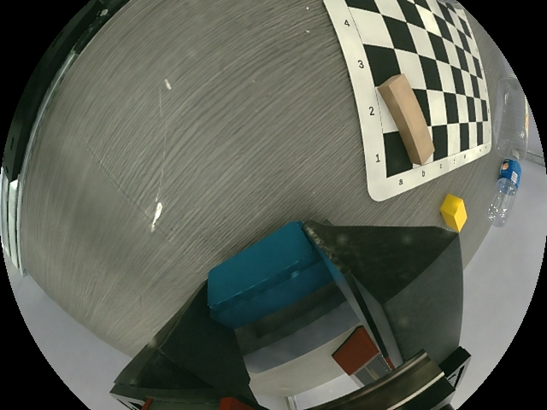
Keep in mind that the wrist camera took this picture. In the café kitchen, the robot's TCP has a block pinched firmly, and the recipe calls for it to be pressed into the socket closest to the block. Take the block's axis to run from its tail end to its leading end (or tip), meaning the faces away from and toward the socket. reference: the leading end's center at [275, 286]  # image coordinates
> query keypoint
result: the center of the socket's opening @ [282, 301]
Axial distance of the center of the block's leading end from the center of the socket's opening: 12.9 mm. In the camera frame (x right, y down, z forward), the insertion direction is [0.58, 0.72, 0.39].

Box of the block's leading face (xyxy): [229, 240, 337, 330]
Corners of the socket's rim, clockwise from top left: [240, 305], [316, 255], [339, 290], [244, 344]
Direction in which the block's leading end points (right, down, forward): [0.48, 0.72, 0.50]
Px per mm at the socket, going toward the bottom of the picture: 1.6
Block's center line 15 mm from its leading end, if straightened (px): [258, 272]
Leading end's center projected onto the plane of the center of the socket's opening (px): [287, 296]
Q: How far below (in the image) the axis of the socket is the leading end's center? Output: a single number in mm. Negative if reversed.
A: -4.5
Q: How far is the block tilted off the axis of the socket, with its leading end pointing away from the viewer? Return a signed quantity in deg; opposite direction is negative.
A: 9
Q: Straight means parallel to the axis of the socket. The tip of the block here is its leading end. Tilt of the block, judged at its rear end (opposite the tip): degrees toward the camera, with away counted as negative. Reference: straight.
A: 9°
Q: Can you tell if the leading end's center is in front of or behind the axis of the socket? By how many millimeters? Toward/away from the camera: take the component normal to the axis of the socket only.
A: In front, 0.9 mm
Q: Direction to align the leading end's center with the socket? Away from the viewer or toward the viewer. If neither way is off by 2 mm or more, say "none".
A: none
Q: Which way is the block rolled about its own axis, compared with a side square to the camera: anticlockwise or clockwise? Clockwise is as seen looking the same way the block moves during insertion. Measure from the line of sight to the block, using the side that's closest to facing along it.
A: Clockwise
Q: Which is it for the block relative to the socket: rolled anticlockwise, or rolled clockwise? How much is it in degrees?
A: Clockwise, 1 deg
